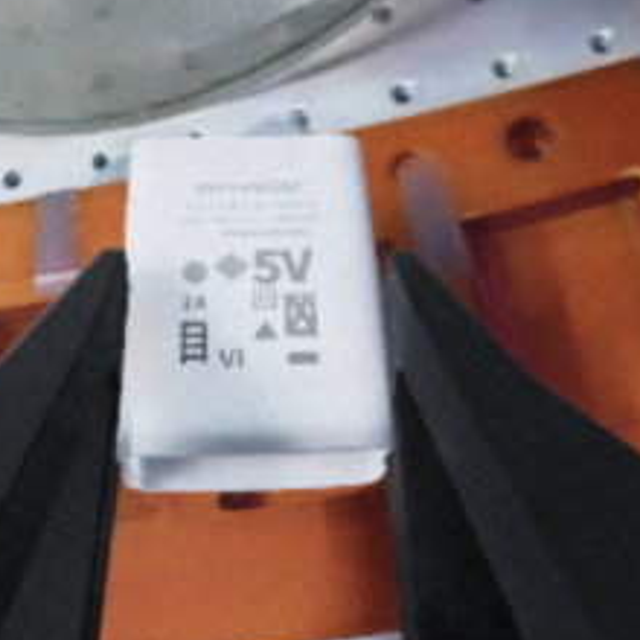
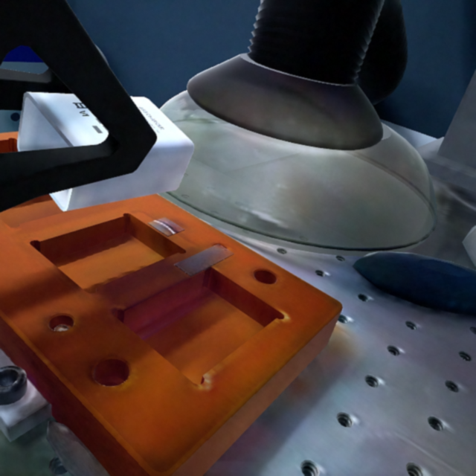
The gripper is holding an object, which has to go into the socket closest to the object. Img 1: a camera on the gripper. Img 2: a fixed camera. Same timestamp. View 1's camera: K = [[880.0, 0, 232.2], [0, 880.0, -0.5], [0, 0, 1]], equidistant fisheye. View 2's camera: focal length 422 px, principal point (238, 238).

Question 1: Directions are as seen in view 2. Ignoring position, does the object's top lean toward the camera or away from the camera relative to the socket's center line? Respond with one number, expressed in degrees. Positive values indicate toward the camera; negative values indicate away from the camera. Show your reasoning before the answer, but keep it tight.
Lower end at (102, 173)
10 mm back along its center line: (108, 150)
If it were straight, that would be at (103, 147)
The difference has a component of 2.0 px toward the camera
At about 1.03 px/mm, that's 2.0 / 1.03 = 1.9 mm
Its top leans asin(1.9 / 10) = 11° that way, so its lower end points away from the camera
So: +11
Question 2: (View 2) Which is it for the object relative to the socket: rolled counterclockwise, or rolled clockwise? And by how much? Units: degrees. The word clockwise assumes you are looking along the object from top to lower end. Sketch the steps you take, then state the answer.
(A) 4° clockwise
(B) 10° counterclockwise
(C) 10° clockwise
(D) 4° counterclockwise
Across its lower end, its midline runs from (39, 181) to (153, 166)
Matched to the socket, that would run from (42, 184) to (150, 164)
So it's rolled about 4° clockwise
So: A
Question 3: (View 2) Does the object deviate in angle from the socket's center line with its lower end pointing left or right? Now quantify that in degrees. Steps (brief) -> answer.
Lower end at (102, 173)
10 mm back along its center line: (108, 150)
If it were straight, that would be at (103, 147)
The difference has a component of 5.2 px right
At about 3.02 px/mm, that's 5.2 / 3.02 = 1.7 mm
Its top leans asin(1.7 / 10) = 10° that way, so its lower end points left
So: Left, 10°
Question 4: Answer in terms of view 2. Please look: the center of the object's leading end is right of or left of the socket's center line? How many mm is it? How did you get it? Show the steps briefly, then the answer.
Lower end at (102, 173), socket at (111, 247)
Gap along the axis ≈ 30.3 mm
Pushed straight in, it lands at (99, 243)
Its miss has a component of 12.8 px left
Scale that way ≈ 2.64 px/mm
Offset = 12.8 / 2.64 = 4.8 mm
So: Left, 4.8 mm
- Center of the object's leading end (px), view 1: (248, 342)
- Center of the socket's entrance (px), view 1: (310, 372)
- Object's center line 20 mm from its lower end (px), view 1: (251, 289)
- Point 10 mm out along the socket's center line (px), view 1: (300, 357)
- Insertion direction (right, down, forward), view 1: [0.25, 0.63, 0.74]
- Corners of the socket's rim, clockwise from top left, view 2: (27, 242), (128, 212), (188, 251), (88, 294)
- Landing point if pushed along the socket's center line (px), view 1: (288, 391)
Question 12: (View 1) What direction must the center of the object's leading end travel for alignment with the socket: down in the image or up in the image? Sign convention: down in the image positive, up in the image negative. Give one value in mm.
-3.1
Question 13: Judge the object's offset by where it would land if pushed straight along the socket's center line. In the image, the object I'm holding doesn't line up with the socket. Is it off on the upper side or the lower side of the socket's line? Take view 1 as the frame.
lower
